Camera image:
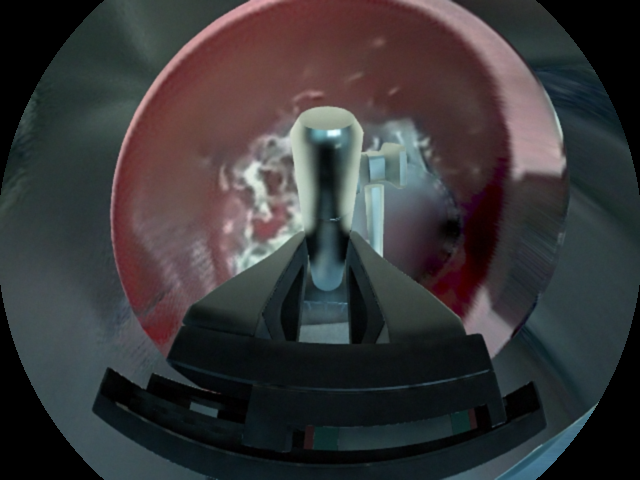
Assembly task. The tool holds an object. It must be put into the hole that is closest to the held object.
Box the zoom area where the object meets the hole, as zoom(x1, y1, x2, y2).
zoom(130, 40, 510, 420)
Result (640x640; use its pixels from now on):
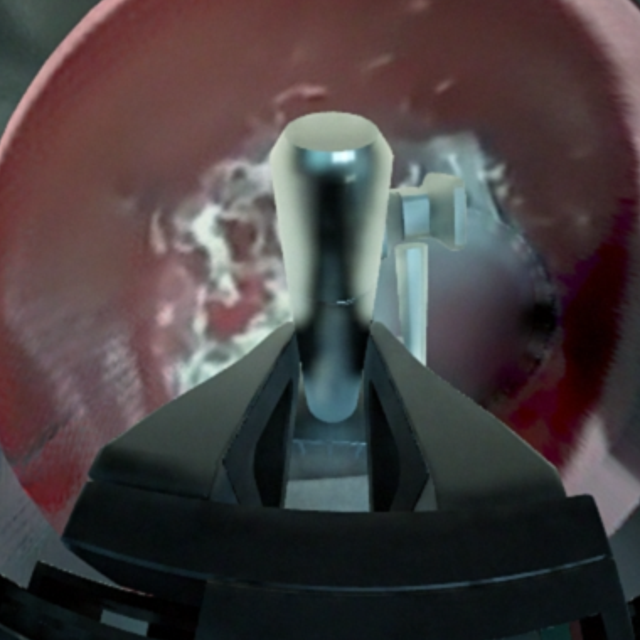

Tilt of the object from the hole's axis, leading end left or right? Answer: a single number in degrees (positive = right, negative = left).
1

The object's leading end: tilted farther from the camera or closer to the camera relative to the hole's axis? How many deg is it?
farther, 4°

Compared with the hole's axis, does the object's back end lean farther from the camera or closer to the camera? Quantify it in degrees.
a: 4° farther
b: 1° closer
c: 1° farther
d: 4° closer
d

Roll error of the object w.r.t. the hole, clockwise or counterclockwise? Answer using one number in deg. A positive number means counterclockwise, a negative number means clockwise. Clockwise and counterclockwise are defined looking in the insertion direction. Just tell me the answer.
-9

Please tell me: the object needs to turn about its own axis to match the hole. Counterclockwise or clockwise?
counterclockwise
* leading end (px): [332, 431]
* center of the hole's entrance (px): [338, 448]
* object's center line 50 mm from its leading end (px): [332, 384]
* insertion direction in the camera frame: [0.01, 0.58, 0.81]
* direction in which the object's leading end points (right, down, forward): [0.03, 0.54, 0.84]

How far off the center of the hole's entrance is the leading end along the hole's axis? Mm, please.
Hard to tell from this far: roughly 9 to 29 mm. A closer look would settle it.
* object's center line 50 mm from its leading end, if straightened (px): [335, 376]
